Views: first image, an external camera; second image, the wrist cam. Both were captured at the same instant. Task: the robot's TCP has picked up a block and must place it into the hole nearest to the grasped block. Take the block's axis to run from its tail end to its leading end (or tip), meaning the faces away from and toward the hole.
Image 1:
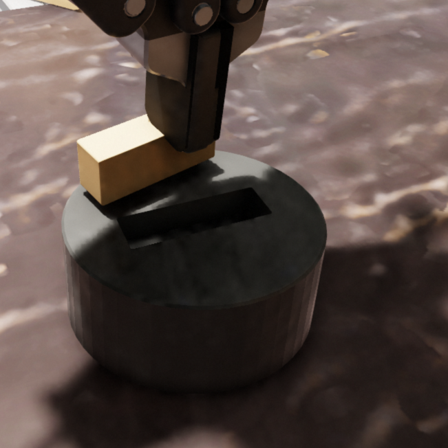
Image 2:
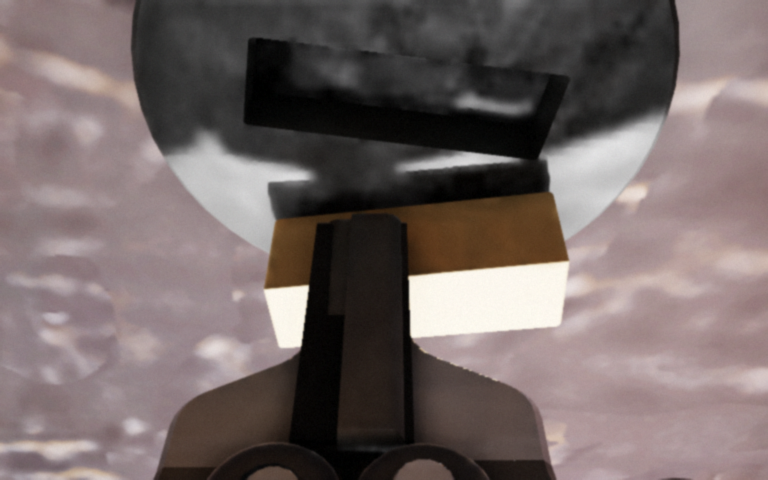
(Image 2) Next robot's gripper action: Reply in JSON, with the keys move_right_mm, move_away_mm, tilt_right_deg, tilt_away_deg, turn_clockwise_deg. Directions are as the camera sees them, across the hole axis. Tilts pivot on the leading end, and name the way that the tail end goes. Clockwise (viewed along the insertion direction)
{"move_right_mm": -2.0, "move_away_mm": -22.1, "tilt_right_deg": -1, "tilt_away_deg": 0, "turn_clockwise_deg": 15}
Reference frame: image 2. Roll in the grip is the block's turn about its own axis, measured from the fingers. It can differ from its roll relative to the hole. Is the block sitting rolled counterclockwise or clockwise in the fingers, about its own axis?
counterclockwise
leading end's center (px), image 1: (149, 170)
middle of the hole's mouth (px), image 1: (195, 216)
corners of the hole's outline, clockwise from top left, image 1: (112, 219), (251, 186), (275, 213), (131, 249)
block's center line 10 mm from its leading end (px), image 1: (149, 141)
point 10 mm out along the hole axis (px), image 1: (196, 186)
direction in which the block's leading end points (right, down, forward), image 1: [-0.03, 0.80, 0.60]
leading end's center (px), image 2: (414, 236)
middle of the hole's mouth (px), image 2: (402, 101)
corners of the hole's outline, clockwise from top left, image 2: (244, 33), (571, 76), (543, 161), (243, 124)
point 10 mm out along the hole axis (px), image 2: (401, 143)
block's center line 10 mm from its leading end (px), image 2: (415, 283)
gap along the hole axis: 3.1 mm
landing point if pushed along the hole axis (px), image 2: (414, 223)
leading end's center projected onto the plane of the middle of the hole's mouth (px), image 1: (149, 179)
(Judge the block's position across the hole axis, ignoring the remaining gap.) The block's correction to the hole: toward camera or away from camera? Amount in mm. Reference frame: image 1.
Toward camera, 17.6 mm.
